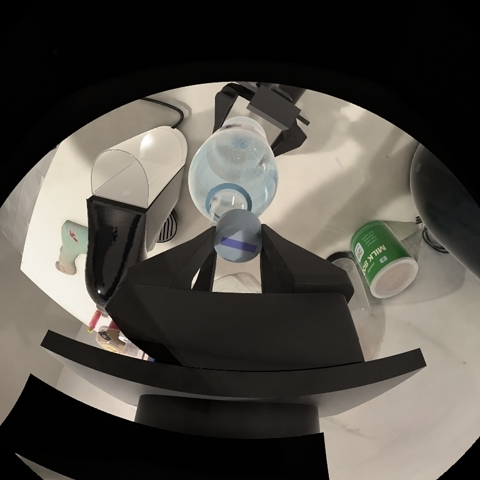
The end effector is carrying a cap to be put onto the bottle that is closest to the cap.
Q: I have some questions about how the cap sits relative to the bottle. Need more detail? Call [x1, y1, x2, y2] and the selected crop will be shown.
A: [210, 180, 310, 280]
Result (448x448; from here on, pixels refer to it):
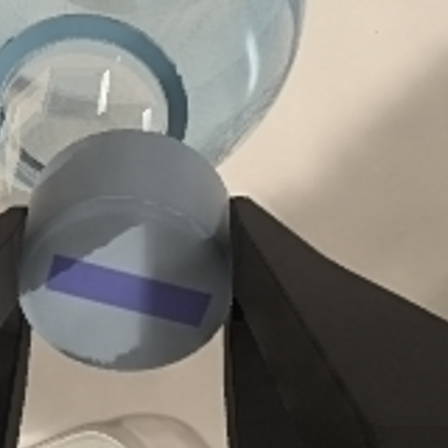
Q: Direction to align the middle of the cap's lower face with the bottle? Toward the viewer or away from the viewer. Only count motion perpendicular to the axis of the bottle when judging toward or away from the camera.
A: toward
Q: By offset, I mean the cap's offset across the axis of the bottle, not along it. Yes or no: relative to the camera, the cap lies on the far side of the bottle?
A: Yes
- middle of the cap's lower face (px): (129, 219)
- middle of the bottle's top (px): (71, 177)
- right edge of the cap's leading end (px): (230, 232)
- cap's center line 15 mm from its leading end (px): (125, 283)
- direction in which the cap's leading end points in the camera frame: [0.04, -0.58, 0.81]
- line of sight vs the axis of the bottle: 32°
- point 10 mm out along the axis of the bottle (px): (64, 217)
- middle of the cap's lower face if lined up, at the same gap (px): (69, 188)
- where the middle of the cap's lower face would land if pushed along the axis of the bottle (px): (130, 208)
